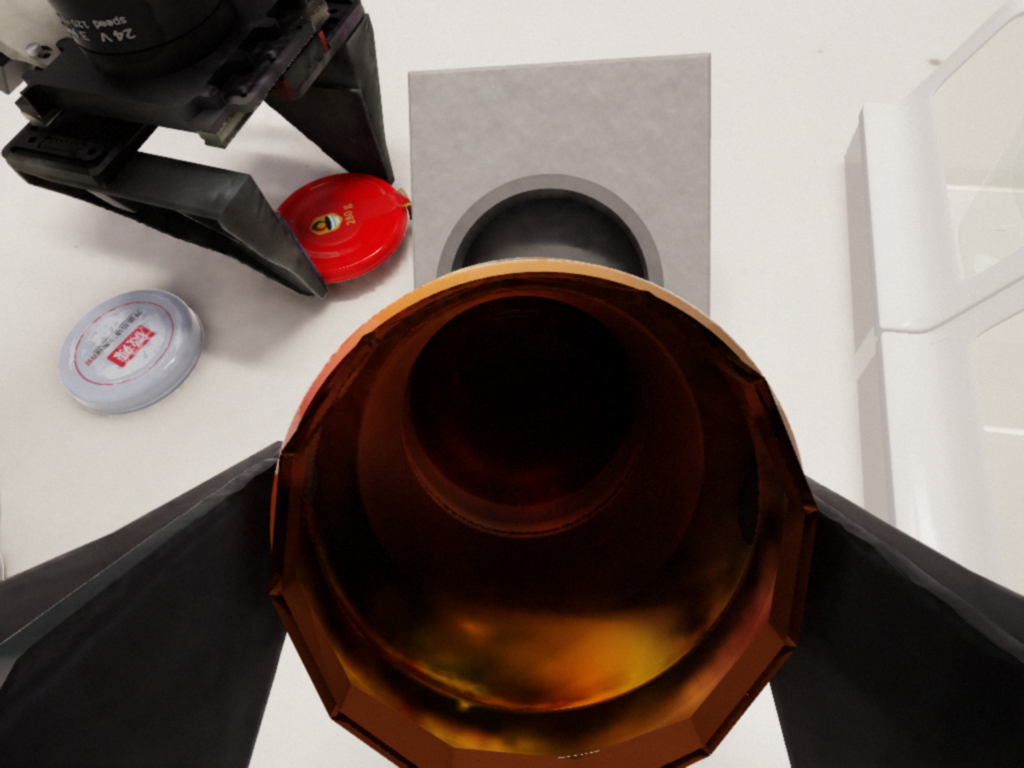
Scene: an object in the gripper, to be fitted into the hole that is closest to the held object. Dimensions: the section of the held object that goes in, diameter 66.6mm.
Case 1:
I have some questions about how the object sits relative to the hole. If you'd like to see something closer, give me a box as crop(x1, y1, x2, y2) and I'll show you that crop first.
crop(200, 130, 810, 740)
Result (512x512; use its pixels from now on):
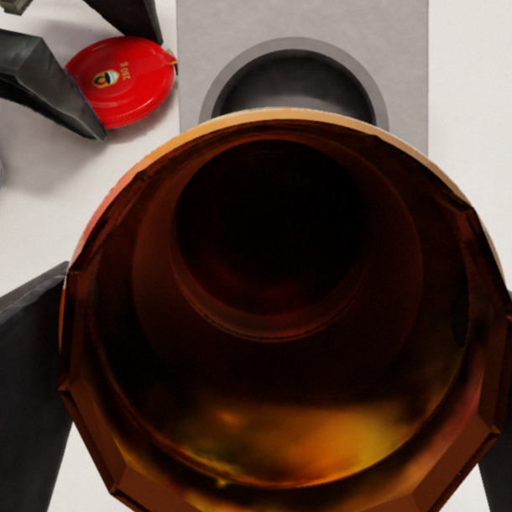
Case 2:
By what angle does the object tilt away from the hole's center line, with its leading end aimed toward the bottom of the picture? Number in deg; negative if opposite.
-2
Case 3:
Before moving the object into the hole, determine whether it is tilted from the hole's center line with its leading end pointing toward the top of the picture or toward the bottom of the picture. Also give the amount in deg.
2° up
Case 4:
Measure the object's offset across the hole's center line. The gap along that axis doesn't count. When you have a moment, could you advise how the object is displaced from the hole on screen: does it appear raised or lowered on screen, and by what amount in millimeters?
Lowered, 33.7 mm
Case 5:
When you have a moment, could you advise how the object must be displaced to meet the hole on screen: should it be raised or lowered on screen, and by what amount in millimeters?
Raised, 33.7 mm
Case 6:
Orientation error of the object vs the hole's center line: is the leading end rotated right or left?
left
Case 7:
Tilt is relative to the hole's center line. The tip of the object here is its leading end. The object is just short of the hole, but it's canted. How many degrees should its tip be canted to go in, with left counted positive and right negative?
-7°
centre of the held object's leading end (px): (268, 222)
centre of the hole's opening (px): (291, 134)
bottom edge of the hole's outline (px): (291, 218)
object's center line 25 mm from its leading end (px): (270, 232)
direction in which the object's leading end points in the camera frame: [-0.01, -0.11, 0.99]
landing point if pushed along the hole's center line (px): (276, 215)
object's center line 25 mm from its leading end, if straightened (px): (261, 229)
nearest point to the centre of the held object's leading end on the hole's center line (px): (286, 129)
